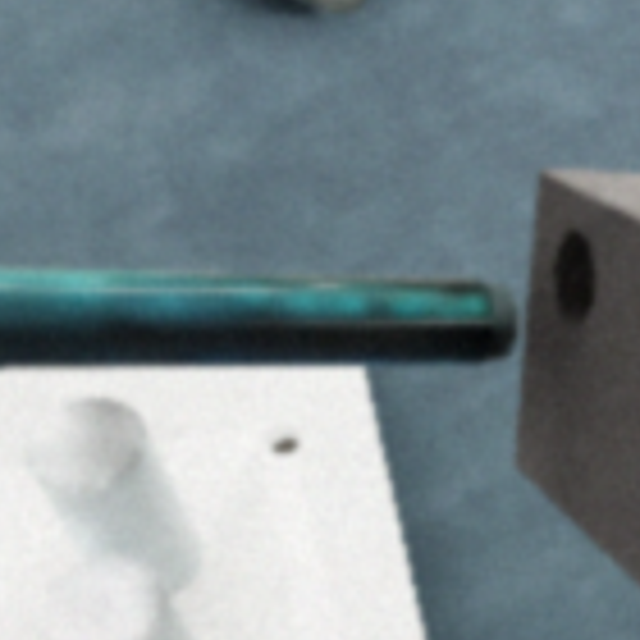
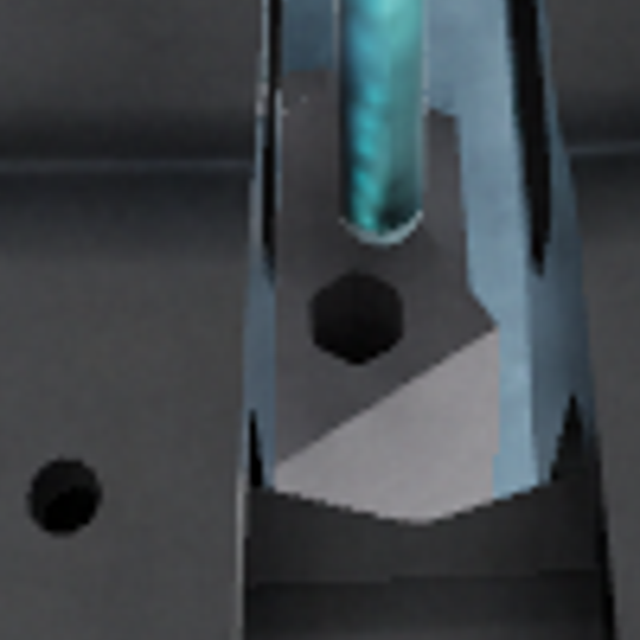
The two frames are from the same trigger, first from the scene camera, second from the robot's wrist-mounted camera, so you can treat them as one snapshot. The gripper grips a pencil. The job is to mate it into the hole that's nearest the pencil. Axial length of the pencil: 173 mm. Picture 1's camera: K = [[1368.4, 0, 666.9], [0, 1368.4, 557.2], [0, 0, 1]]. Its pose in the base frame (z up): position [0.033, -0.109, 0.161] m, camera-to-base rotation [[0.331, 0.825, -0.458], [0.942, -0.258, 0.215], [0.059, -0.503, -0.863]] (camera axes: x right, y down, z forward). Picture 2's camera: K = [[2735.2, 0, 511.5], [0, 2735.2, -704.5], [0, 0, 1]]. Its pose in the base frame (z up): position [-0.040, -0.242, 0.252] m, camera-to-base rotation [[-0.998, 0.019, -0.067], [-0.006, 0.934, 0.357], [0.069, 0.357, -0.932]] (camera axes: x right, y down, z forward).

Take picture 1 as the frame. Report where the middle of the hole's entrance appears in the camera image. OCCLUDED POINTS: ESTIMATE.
(574, 279)
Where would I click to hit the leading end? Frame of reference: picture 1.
(508, 322)
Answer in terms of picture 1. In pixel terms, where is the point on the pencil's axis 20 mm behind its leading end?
(274, 320)
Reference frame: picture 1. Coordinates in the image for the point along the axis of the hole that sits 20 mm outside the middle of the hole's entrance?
(333, 278)
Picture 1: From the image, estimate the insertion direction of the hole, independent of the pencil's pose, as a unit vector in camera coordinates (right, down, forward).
[0.88, -0.09, 0.47]
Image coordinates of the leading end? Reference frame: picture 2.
(380, 213)
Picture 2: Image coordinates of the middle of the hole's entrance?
(356, 317)
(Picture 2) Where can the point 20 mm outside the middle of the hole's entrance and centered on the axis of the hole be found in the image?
(354, 175)
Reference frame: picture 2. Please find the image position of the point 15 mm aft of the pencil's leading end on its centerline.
(380, 109)
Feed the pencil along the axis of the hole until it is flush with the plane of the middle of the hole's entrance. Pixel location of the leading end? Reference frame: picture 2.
(381, 234)
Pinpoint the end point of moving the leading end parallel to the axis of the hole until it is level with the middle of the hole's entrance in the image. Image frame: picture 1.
(541, 321)
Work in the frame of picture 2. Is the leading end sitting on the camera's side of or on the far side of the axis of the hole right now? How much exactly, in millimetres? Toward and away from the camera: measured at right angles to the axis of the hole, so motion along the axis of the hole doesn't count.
7 mm to the far side
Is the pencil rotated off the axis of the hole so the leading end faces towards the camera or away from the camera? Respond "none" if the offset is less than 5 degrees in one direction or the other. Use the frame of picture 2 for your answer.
none
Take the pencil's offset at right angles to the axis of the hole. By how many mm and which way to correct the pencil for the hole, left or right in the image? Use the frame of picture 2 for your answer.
2 mm left
